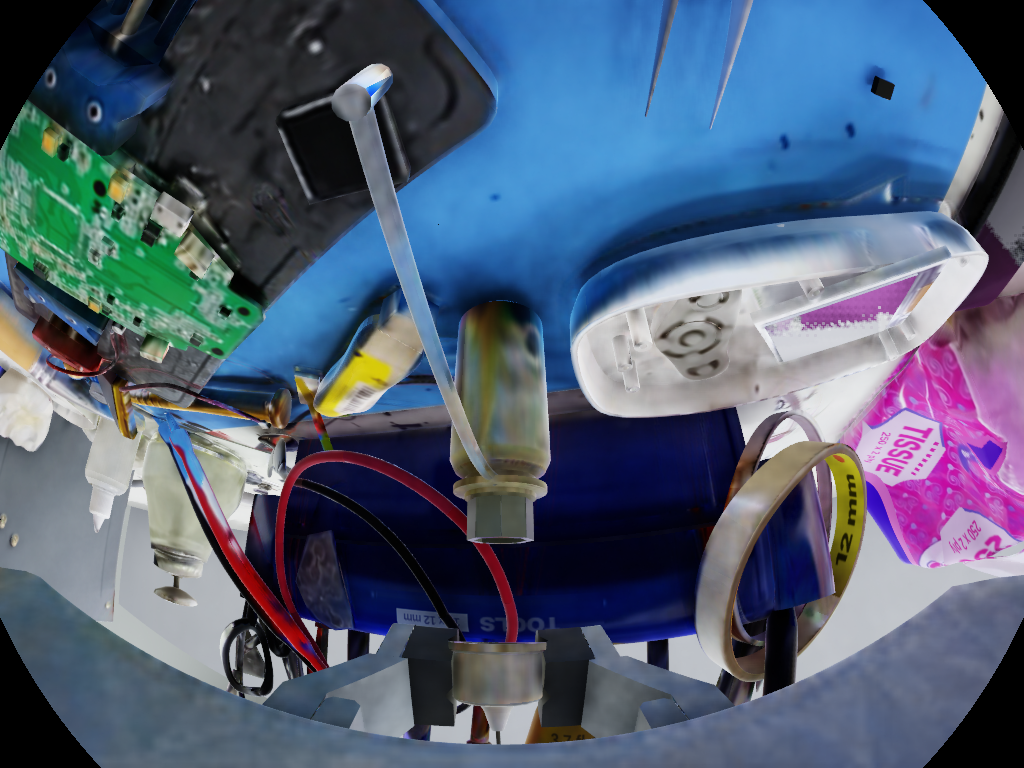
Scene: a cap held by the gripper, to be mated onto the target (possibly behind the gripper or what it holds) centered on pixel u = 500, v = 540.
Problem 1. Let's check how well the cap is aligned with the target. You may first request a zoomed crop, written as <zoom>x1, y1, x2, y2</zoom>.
<zoom>280, 408, 640, 768</zoom>
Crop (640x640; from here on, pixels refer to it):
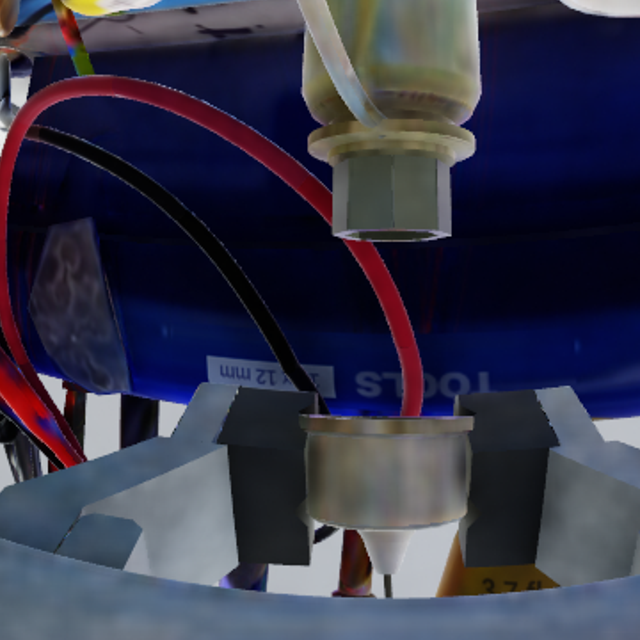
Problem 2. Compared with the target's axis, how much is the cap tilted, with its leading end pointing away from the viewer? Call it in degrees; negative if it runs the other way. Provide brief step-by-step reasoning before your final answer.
If it were straight, the cap would be seen about 99° from end-on
It's seen about 91° from end-on
Its back end leans 99 - 91 = 8° toward the viewer, so its leading end points away from the viewer
=> 8
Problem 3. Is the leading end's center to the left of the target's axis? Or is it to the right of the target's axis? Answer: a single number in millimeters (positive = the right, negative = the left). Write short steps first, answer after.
Leading end at [386, 418], target at [391, 235]
Gap along the axis ≈ 21.9 mm
Pushed straight on, it lands at [385, 237]
Its miss has a component of 6.6 px to the left
Scale that way ≈ 8.57 px/mm
Offset = 6.6 / 8.57 = 0.8 mm
=> -0.8
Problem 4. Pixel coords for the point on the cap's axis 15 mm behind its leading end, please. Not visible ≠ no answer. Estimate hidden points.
[386, 539]
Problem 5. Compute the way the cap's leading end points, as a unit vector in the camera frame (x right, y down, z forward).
[-0.01, -0.80, 0.60]
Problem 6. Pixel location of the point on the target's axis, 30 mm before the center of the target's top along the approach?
[394, 486]
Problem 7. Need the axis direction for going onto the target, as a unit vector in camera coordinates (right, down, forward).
[-0.01, -0.87, 0.49]
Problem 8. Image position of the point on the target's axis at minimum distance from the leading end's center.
[393, 420]
